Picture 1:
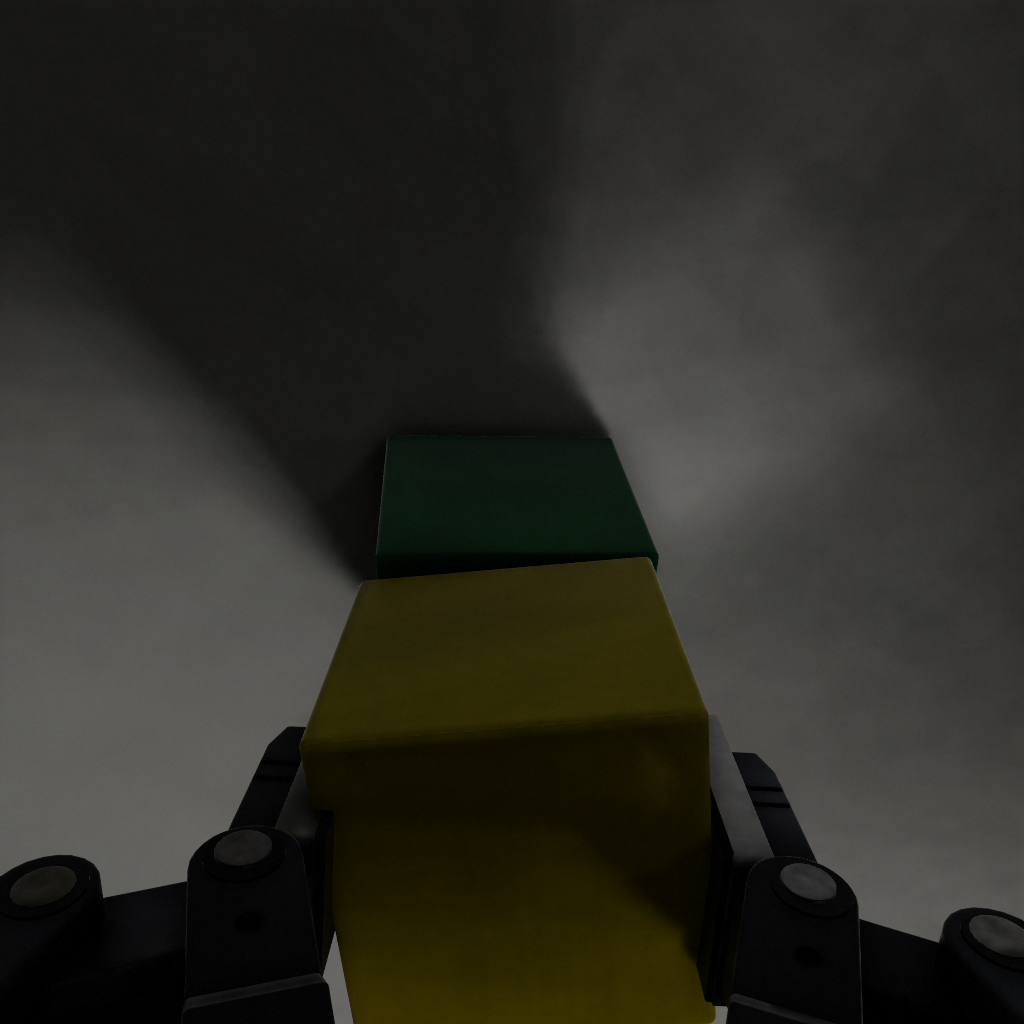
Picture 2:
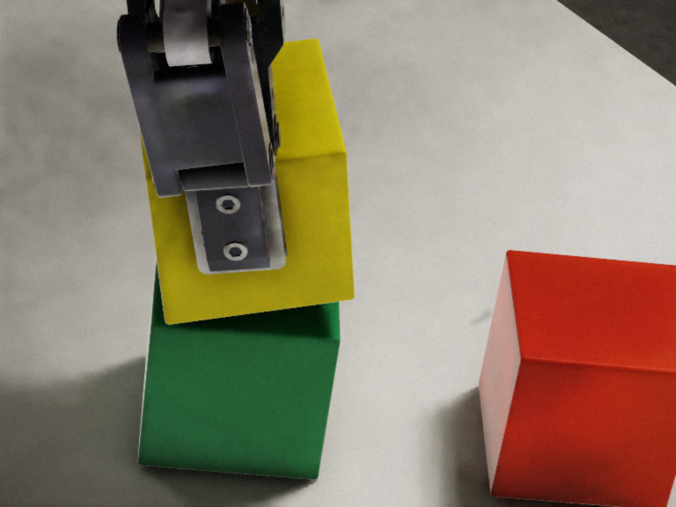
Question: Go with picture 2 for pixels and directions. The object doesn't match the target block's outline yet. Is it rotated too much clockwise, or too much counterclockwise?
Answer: It's rotated too much counterclockwise.
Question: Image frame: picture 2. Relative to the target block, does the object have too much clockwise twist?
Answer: No.
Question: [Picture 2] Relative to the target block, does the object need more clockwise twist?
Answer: Yes.
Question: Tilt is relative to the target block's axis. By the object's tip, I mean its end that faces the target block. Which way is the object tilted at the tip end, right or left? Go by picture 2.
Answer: Right
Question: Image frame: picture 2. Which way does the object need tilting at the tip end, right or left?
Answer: Left
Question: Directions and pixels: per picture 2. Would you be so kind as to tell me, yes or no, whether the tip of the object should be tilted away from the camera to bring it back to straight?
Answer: No
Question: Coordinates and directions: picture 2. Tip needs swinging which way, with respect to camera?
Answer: Toward the camera.
